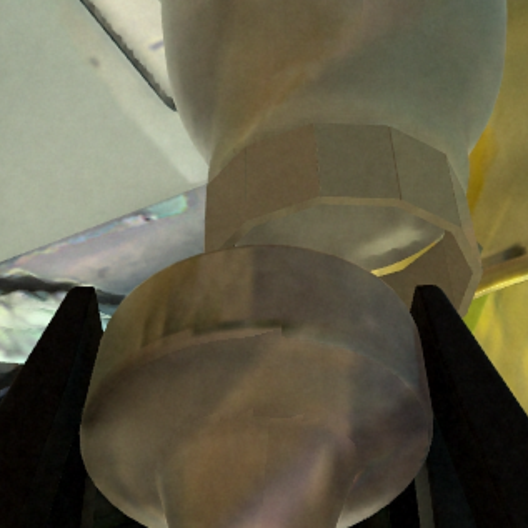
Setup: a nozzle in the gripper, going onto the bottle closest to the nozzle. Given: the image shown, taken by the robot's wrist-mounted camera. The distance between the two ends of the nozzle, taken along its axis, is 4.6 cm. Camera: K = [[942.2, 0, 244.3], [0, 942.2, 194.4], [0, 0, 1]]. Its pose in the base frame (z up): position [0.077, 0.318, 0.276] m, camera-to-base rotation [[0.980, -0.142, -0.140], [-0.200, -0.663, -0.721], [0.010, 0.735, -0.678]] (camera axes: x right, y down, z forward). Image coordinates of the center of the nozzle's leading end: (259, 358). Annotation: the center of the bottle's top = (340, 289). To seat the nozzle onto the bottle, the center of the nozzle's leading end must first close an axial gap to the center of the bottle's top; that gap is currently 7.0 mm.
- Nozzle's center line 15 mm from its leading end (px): (262, 443)
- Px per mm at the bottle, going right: 7.2
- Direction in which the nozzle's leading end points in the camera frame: [-0.02, -0.57, 0.82]
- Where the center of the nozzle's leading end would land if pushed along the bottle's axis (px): (258, 316)
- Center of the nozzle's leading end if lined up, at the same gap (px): (344, 331)
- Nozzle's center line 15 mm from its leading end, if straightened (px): (261, 458)

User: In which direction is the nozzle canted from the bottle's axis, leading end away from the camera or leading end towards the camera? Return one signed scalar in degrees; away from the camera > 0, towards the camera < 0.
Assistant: 13

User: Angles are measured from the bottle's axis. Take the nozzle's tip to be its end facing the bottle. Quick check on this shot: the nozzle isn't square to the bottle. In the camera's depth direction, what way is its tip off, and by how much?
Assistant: Away from the camera, 13°

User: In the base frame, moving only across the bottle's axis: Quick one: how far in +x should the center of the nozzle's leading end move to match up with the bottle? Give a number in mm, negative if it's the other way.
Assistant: 12

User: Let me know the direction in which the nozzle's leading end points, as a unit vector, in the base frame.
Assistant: [-0.05, -0.21, -0.98]

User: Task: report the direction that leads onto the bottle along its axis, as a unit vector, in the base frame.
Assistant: [0.00, 0.00, -1.00]

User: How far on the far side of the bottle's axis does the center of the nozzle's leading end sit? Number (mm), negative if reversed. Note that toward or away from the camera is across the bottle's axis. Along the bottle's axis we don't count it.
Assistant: 5

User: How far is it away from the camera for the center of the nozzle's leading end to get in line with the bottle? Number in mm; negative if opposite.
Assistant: -5
